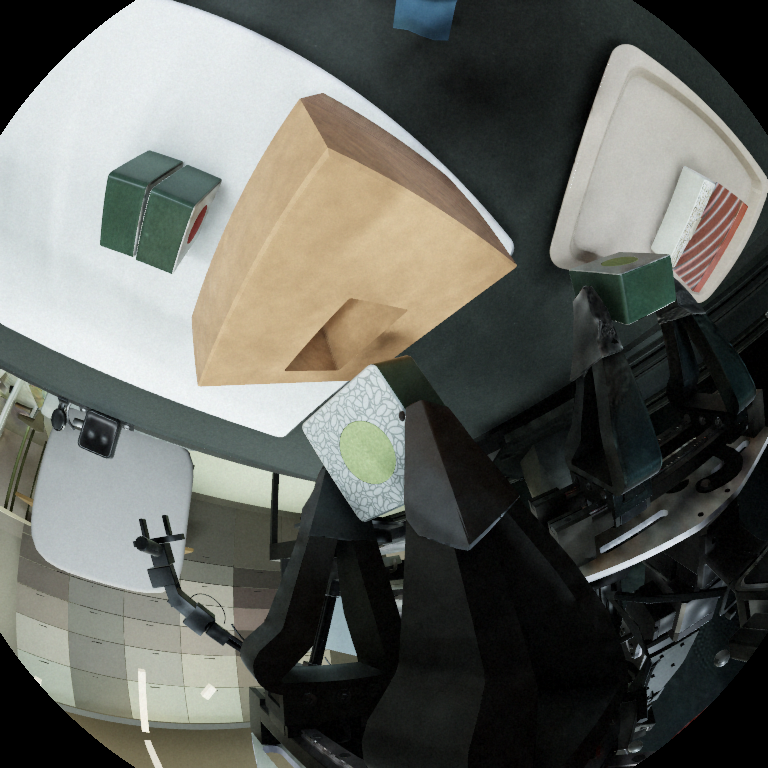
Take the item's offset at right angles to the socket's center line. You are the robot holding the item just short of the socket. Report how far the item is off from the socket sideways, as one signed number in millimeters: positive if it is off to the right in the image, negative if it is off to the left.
-2.0 mm
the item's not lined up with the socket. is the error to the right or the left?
to the left
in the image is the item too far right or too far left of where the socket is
too far left
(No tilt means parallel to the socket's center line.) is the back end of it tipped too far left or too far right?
right
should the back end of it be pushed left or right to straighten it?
left
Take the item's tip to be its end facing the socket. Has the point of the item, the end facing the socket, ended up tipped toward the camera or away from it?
Toward the camera
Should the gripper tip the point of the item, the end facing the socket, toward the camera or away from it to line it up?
Away from it
